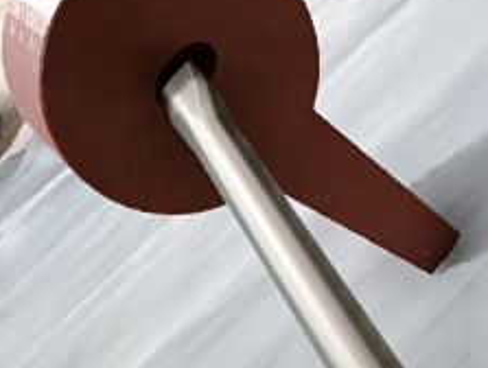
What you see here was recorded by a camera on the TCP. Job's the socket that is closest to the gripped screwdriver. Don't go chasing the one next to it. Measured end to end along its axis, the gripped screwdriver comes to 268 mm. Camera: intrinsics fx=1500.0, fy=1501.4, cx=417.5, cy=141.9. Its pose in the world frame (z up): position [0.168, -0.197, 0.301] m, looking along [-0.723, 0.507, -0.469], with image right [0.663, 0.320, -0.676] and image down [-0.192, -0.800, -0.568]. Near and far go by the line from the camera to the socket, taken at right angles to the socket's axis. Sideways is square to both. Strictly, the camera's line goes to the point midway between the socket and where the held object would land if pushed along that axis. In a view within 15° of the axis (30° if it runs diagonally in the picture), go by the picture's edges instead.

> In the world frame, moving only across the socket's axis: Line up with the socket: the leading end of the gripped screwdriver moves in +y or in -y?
+y
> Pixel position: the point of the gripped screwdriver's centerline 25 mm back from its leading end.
[209, 129]
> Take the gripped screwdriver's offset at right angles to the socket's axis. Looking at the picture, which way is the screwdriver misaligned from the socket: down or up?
Down
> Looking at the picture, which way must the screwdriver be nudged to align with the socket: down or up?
Up
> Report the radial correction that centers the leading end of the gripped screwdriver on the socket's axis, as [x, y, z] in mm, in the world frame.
[0.7, 1.2, -1.8]
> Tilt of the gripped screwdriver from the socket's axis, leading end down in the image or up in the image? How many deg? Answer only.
up, 10°
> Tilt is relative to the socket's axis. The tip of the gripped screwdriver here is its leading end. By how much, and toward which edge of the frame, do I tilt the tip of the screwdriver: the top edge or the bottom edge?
10° toward the bottom edge
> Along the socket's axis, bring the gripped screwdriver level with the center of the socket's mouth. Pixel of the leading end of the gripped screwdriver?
[173, 75]
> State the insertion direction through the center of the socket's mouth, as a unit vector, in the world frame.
[-0.88, 0.48, 0.00]
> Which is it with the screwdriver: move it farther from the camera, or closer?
Move it farther from the camera, 2.0 mm.
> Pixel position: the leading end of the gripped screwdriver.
[176, 77]
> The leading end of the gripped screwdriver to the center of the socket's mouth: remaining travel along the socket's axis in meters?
0.0017 m
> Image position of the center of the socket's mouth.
[186, 75]
